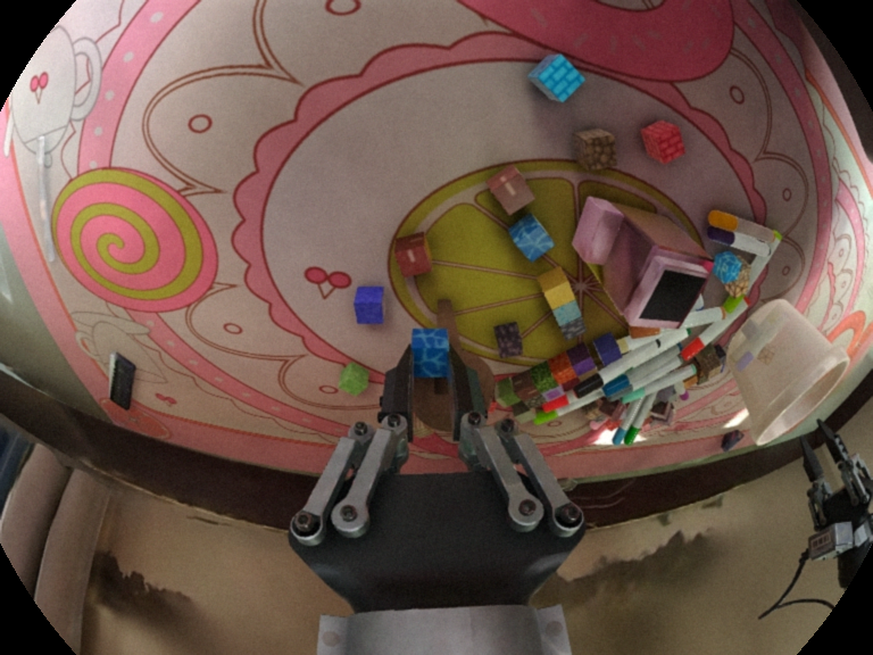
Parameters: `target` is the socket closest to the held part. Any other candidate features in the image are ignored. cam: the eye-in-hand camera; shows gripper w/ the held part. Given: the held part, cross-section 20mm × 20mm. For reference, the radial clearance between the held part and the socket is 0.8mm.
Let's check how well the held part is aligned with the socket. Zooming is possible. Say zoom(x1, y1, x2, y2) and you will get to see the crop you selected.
zoom(380, 320, 510, 450)
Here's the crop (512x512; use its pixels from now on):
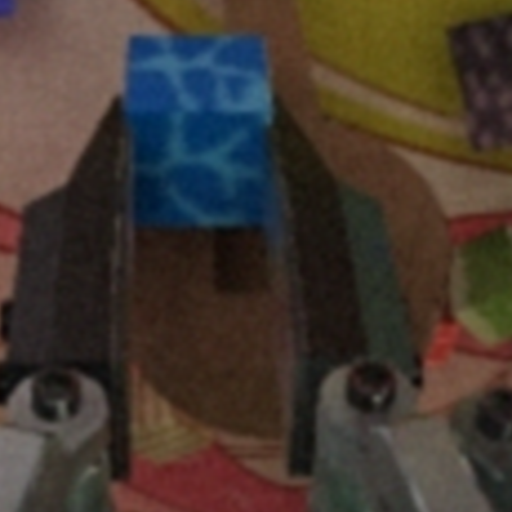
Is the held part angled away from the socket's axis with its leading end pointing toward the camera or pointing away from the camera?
toward
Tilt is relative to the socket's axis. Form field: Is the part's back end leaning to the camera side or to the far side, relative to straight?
The back end leans 11° to the far side.
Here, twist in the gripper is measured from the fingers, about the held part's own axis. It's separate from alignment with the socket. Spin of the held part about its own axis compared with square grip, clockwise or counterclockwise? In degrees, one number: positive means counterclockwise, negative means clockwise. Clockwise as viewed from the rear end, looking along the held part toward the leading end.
-1
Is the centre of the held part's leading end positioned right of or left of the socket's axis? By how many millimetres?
13.5 mm left
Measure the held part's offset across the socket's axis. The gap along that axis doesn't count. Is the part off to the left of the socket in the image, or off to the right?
It's off to the left.
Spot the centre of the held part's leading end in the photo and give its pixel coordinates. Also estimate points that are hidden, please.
(196, 184)
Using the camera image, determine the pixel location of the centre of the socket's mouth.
(283, 235)
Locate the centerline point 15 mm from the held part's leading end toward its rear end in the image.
(197, 100)
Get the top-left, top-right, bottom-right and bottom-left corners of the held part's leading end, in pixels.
(130, 143), (260, 143), (268, 227), (126, 228)
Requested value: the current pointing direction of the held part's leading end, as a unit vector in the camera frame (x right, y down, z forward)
[-0.02, 0.85, 0.53]
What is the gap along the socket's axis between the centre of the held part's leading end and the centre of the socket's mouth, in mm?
9.6
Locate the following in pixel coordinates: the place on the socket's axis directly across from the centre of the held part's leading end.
(287, 194)
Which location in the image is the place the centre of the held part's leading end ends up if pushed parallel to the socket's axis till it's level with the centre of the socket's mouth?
(195, 224)
